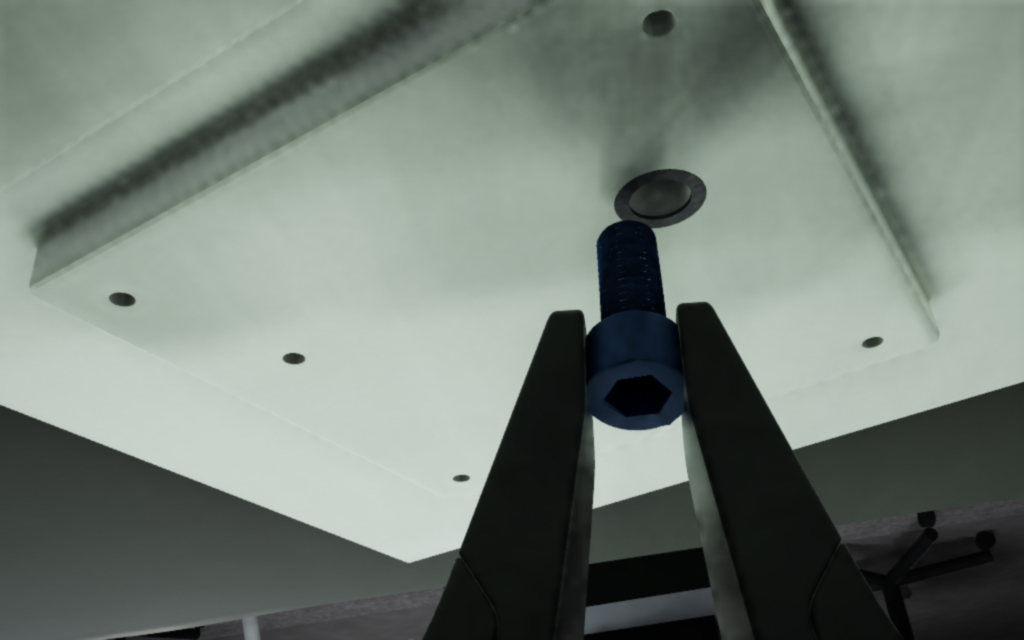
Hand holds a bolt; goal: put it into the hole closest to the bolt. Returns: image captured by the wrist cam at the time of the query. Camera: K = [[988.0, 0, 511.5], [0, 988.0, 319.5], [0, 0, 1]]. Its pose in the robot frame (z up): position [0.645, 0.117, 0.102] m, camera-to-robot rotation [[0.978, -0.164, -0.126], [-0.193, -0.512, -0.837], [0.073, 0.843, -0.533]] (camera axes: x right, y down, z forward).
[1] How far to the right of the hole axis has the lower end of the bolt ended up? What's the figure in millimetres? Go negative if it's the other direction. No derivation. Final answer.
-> -5.6
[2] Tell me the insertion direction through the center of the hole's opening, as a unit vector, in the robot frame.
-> [0.00, 0.00, -1.00]
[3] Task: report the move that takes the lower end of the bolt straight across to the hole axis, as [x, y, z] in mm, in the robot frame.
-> [5.6, 0.0, 0.0]
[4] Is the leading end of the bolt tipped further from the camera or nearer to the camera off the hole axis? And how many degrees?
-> 15.8° further
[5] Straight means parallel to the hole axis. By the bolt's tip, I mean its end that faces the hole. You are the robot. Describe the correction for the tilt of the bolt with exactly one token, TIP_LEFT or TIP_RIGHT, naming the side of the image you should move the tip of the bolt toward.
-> TIP_LEFT
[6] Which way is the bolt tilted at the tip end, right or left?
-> Right
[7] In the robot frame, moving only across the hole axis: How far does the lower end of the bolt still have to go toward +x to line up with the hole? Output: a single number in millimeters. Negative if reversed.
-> 5.6
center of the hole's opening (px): [660, 200]
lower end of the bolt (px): [626, 241]
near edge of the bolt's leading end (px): [622, 218]
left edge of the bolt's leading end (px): [596, 246]
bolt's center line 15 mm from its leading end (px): [631, 315]
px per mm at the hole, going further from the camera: 4.4
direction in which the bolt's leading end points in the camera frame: [0.05, -0.68, 0.73]
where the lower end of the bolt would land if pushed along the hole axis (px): [620, 207]
